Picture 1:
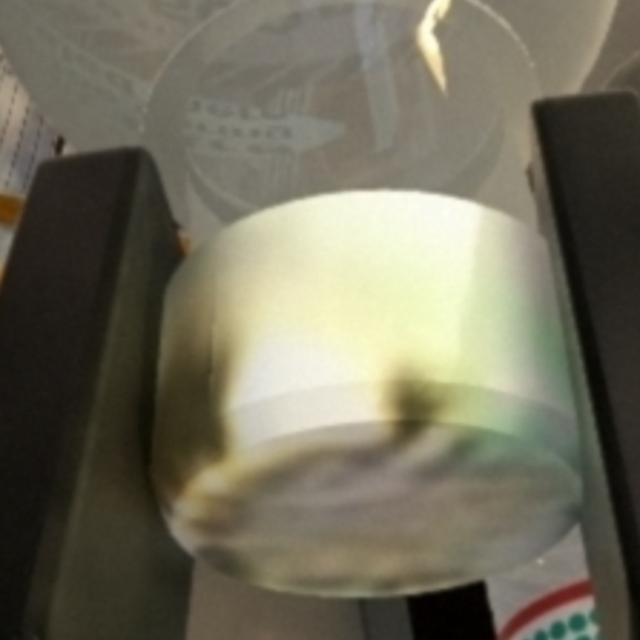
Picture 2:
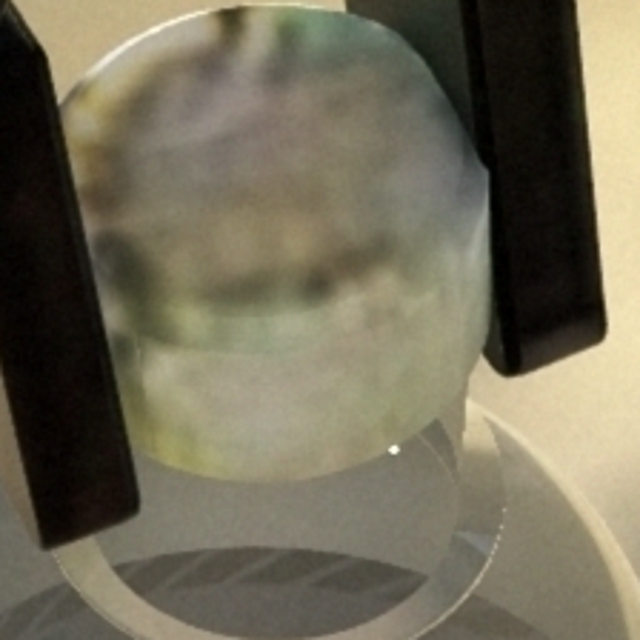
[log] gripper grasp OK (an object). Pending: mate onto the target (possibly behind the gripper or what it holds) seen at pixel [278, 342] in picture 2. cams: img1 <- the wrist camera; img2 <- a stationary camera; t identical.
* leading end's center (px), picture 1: (372, 319)
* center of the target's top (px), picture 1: (372, 274)
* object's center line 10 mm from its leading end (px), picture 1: (378, 457)
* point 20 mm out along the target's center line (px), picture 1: (422, 539)
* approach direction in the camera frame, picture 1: [-0.19, -0.71, 0.68]
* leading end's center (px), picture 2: (272, 302)
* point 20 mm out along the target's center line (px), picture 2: (286, 107)
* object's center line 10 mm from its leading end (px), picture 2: (262, 199)
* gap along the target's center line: 3.8 mm
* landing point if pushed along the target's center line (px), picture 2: (271, 345)
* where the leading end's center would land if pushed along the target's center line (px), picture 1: (365, 276)

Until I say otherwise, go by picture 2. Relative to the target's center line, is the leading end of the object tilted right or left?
right

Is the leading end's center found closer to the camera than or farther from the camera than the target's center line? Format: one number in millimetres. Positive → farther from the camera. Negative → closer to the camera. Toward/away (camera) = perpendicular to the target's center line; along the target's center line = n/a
-0.3

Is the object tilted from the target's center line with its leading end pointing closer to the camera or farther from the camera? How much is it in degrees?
farther, 6 degrees

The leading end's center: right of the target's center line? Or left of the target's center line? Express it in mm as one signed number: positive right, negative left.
-0.5

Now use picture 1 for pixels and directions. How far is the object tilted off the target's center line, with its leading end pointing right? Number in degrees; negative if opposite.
7
